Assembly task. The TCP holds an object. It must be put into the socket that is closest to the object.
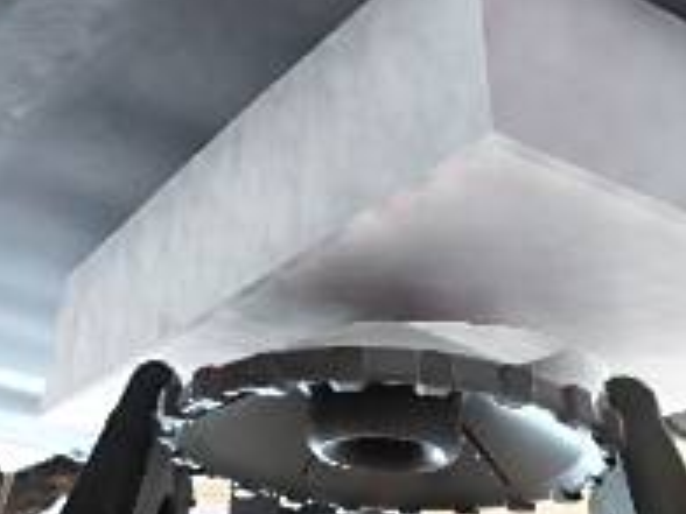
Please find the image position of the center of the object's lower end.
(385, 338)
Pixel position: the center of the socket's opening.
(437, 382)
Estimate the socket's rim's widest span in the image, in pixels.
335
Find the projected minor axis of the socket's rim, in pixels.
104
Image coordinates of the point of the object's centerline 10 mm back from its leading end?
(384, 420)
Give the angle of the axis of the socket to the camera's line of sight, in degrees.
72.8
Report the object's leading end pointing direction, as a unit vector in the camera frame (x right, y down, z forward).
[0.07, -0.79, 0.61]
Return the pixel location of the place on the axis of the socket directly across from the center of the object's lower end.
(437, 390)
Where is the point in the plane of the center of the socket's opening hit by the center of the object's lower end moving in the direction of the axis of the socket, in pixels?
(385, 328)
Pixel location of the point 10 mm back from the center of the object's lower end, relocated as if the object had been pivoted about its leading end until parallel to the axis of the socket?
(386, 421)
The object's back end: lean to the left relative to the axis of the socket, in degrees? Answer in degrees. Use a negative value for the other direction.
1.2
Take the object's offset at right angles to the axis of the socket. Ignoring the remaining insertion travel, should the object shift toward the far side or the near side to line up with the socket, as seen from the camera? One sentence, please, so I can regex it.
It should shift toward the far side.
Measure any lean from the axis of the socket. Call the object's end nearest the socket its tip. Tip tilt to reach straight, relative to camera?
2.3° toward the camera.
